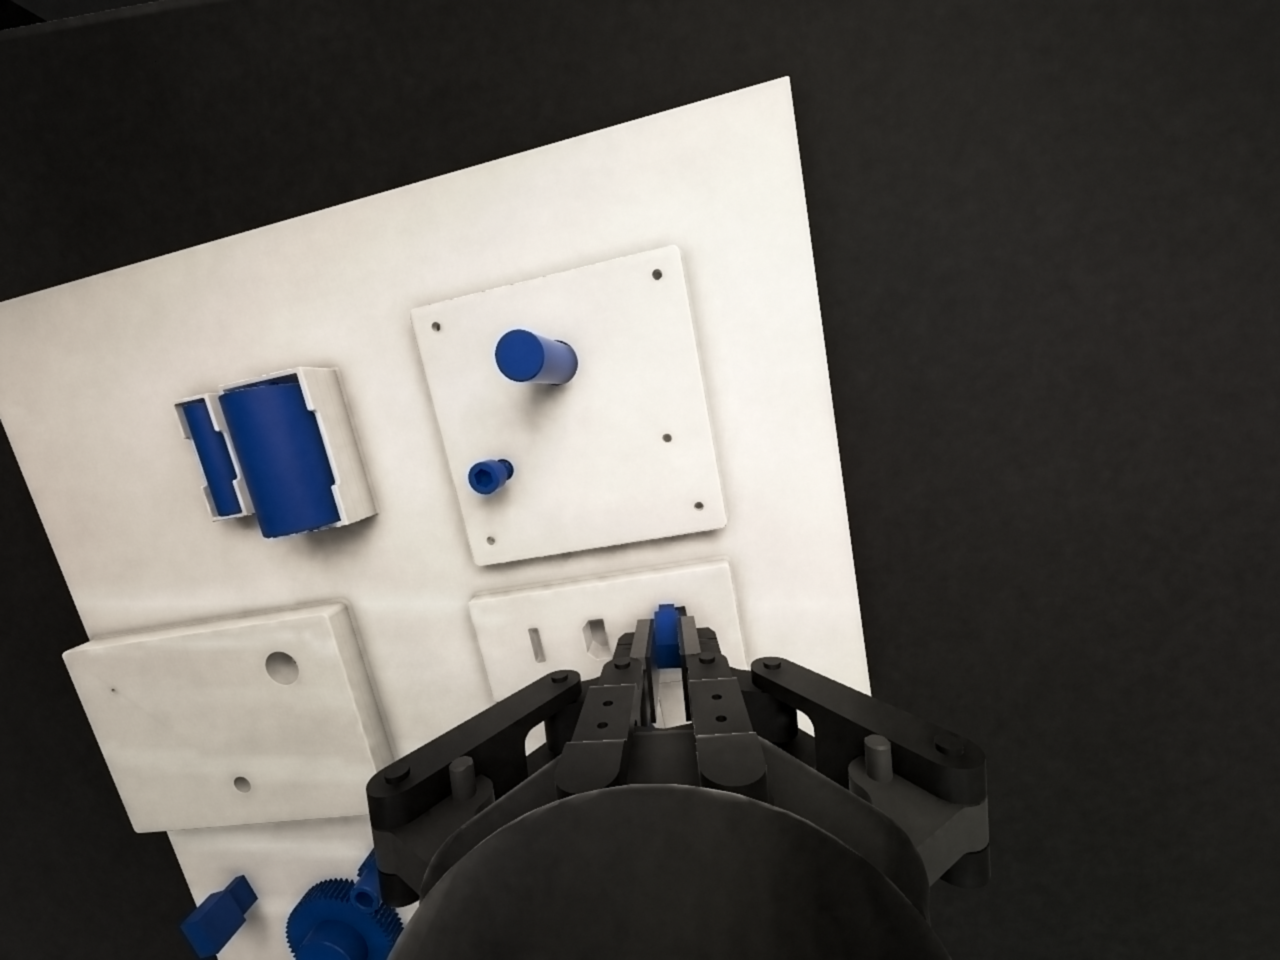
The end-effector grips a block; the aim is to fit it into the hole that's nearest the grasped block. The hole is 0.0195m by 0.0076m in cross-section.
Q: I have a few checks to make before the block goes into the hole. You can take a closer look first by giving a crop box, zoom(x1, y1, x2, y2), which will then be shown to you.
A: zoom(600, 550, 720, 670)
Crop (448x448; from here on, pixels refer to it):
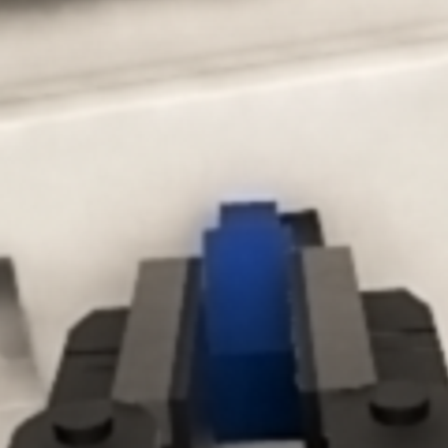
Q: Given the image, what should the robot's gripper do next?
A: Swing the block's tail end 4° left, pivoting on its leading end. Twist it 7° counterclockwise, as seen from its tail end. Shift the block 5.4 mm right and 2.2 mm away from the camera. Then push it straight in.
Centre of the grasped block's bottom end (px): (253, 277)
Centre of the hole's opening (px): (300, 293)
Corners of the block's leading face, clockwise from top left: (219, 203), (276, 200), (286, 351), (229, 353)
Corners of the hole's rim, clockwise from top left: (251, 218), (317, 209), (348, 368), (282, 376)
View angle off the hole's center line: 27°
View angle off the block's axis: 26°
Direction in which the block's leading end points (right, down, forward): [0.05, -0.16, 0.99]
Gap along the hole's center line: 2.0 mm
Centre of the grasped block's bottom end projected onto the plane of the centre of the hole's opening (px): (254, 269)
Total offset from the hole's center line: 5.9 mm
